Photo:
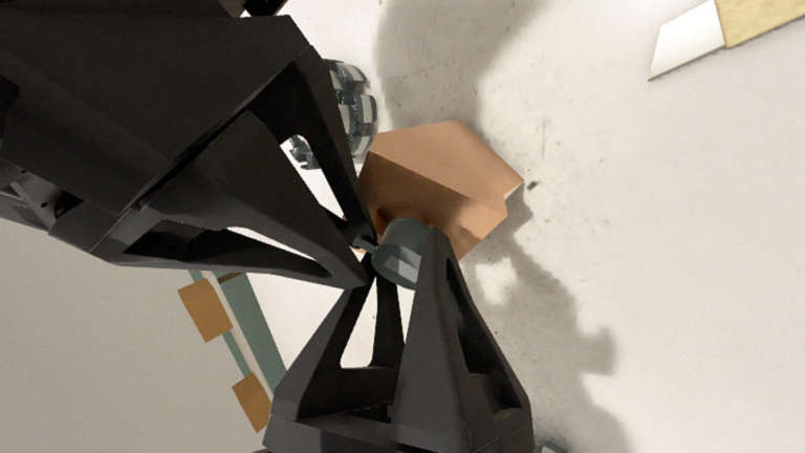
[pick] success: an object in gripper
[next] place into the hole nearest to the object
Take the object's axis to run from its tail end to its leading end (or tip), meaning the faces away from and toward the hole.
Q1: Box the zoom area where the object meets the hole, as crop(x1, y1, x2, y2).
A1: crop(330, 130, 500, 300)
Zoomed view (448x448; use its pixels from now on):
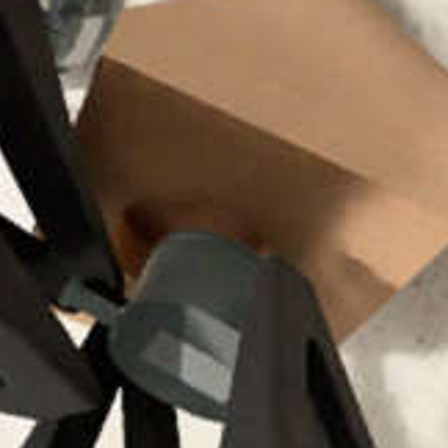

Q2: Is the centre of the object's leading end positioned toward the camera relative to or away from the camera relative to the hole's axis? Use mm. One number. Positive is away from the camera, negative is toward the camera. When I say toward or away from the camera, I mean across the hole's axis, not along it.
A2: 1

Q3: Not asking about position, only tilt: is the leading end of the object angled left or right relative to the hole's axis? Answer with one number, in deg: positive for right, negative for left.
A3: 9

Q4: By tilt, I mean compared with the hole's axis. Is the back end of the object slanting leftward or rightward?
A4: It slants leftward.

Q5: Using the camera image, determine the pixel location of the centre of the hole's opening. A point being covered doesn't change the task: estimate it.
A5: (188, 254)

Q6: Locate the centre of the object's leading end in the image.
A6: (221, 291)

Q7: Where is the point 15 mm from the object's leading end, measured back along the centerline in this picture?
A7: (201, 345)

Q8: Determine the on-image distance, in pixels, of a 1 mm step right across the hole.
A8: 4.7

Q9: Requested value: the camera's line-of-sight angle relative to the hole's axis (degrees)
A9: 46°

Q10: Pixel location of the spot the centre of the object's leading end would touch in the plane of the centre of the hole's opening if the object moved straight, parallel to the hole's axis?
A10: (225, 262)
